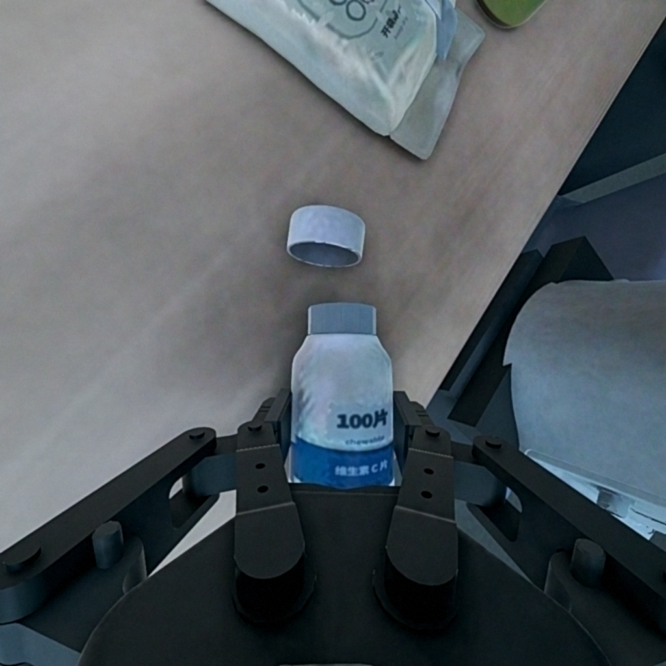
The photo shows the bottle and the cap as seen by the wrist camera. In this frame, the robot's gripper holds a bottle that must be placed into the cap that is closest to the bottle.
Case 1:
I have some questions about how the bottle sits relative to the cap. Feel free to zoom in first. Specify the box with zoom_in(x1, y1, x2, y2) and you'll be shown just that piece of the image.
zoom_in(130, 200, 500, 570)
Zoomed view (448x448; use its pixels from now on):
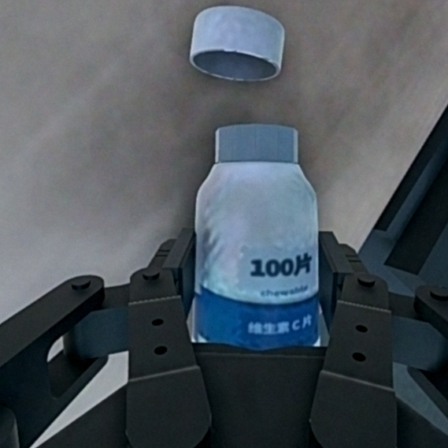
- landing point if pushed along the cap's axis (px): (263, 71)
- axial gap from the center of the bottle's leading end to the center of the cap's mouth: 25 mm
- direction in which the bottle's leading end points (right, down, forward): [0.01, -1.00, 0.09]
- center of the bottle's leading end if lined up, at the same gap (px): (227, 127)
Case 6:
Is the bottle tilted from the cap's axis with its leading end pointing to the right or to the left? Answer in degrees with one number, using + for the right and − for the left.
-7
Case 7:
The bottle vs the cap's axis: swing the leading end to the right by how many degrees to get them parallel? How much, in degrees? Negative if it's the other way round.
7
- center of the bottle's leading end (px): (256, 131)
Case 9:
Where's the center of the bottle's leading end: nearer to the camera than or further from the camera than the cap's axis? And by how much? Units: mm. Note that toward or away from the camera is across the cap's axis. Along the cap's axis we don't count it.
further, 1 mm
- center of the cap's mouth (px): (234, 66)
